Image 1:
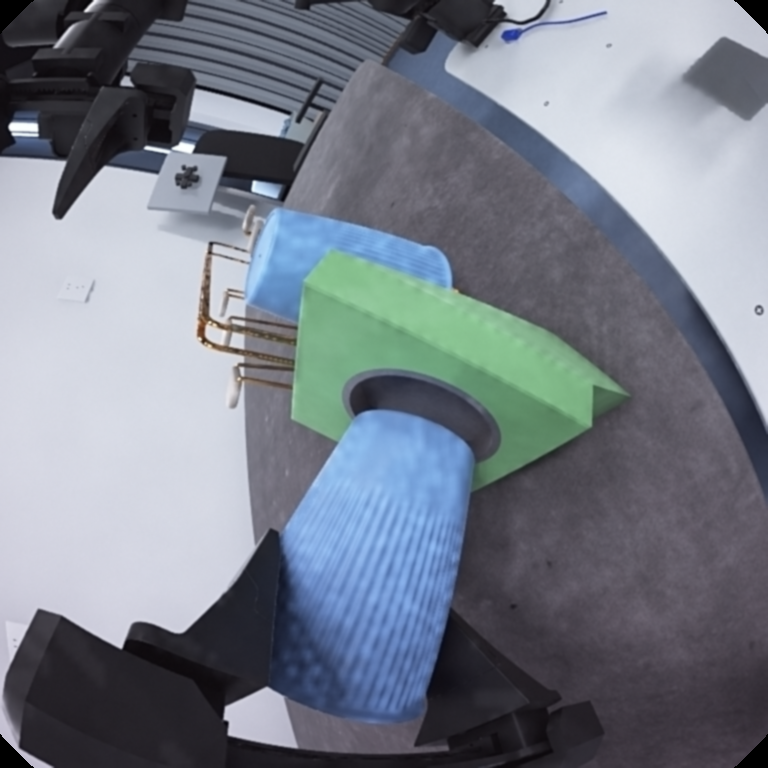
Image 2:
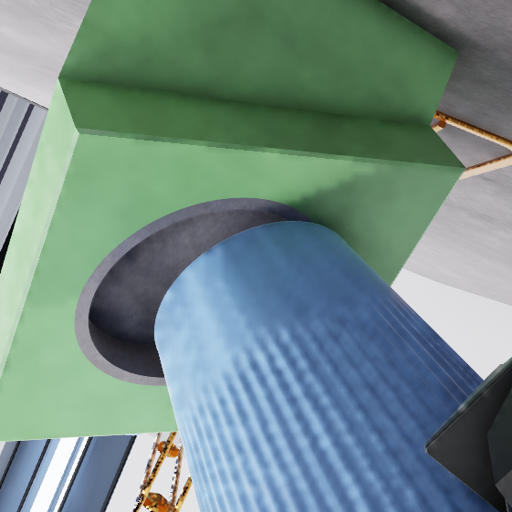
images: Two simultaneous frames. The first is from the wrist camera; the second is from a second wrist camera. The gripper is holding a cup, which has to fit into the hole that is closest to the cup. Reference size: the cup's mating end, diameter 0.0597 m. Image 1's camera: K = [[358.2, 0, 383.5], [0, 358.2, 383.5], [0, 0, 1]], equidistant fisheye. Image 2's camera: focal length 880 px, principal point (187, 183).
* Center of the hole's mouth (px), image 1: (418, 425)
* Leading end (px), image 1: (413, 443)
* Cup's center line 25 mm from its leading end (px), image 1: (394, 494)
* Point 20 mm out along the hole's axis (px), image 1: (402, 466)
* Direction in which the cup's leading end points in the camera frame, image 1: [0.35, -0.80, 0.50]
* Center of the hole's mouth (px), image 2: (205, 299)
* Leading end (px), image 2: (253, 299)
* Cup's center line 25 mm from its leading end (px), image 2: (294, 371)
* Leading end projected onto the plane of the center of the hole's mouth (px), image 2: (250, 292)
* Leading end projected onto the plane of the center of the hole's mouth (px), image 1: (415, 438)
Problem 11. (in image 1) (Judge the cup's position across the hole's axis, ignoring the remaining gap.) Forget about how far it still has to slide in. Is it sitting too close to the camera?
No
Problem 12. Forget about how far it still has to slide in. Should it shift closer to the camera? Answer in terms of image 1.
Yes
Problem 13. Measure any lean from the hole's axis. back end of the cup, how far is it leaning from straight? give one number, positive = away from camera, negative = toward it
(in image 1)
+3.2°
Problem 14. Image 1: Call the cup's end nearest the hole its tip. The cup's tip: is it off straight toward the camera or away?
Toward, by 3.2°.
